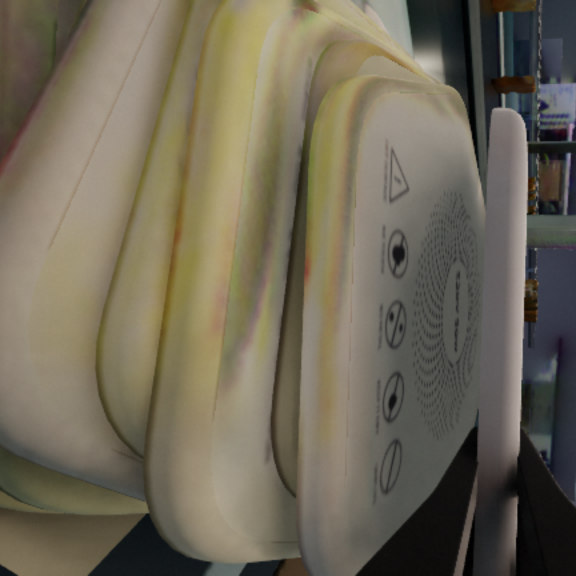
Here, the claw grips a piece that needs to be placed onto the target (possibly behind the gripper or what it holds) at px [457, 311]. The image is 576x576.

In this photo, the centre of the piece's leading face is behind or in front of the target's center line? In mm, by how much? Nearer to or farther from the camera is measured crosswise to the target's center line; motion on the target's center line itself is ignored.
Hard to tell from this view: probably between 5.0 mm in front and 9.0 mm behind. I'd look again from closer, or from another side.
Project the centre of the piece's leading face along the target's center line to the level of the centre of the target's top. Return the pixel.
(455, 335)
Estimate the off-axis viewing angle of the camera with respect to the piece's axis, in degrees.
89.0
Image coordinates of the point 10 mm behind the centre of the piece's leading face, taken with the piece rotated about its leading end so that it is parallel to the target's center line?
(507, 337)
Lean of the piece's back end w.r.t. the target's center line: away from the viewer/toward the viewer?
away
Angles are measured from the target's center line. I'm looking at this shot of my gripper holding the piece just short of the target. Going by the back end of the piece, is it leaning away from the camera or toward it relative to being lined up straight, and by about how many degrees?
Away from the camera, 7.5°
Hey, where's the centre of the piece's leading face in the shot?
(490, 336)
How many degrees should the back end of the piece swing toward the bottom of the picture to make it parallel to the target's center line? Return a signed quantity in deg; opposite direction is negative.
+0.4
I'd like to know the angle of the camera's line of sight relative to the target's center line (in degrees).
75.8
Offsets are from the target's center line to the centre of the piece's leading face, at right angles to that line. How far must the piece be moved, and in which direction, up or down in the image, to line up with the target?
14.6 mm up
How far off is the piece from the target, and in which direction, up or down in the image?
14.6 mm down
